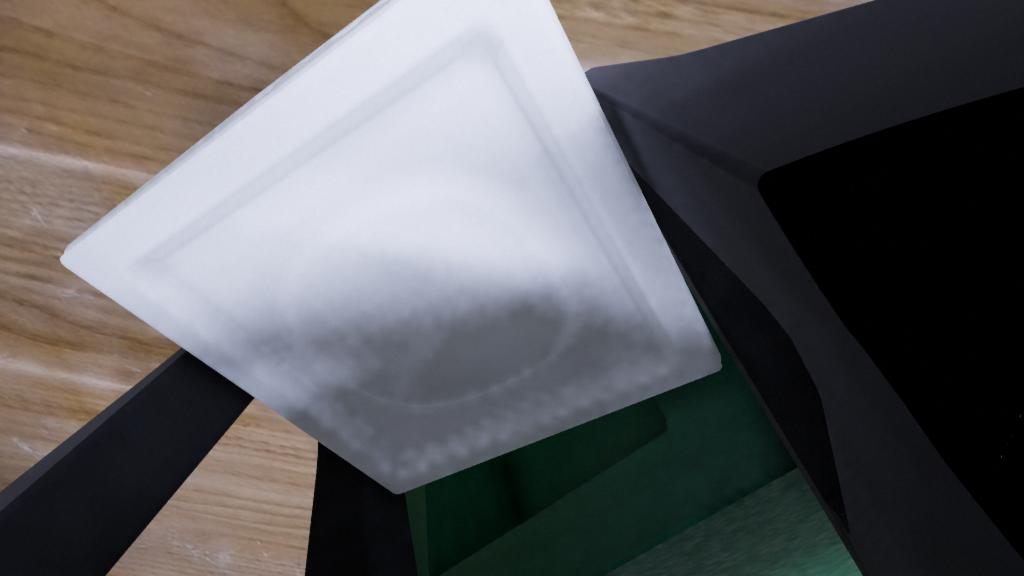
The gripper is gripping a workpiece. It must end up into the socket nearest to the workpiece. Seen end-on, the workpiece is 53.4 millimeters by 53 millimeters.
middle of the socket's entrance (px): (510, 391)
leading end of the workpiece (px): (531, 318)
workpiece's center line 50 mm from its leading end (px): (340, 72)
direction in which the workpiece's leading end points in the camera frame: [0.51, 0.67, 0.54]
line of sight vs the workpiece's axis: 53°
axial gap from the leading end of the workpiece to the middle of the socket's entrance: 0.0151 m
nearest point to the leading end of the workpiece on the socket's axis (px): (461, 359)
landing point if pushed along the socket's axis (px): (579, 355)
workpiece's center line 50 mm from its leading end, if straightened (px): (286, 124)
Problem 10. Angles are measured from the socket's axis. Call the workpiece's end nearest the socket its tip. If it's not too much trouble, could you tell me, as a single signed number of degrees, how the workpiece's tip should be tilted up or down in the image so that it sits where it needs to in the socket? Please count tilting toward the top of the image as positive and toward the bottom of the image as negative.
+11°
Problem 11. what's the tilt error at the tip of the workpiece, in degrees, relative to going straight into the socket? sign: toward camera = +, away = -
-2°
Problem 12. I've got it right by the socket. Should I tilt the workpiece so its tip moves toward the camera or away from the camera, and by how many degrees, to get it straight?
Tip toward the camera, 2°
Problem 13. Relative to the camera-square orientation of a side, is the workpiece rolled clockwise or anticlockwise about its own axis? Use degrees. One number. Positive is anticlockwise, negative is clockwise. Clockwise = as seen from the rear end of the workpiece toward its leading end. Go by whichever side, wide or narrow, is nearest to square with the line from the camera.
-21
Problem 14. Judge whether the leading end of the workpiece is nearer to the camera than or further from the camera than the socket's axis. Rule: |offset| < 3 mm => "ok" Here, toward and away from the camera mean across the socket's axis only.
nearer
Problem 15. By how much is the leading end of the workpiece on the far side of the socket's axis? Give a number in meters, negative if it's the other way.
-0.0113
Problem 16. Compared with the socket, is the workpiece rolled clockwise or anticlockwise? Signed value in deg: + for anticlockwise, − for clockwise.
-7
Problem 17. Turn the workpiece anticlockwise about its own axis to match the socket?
yes
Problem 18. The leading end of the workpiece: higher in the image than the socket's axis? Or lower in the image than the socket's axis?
higher
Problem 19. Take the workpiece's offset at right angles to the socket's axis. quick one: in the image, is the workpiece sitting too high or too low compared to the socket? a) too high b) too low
a
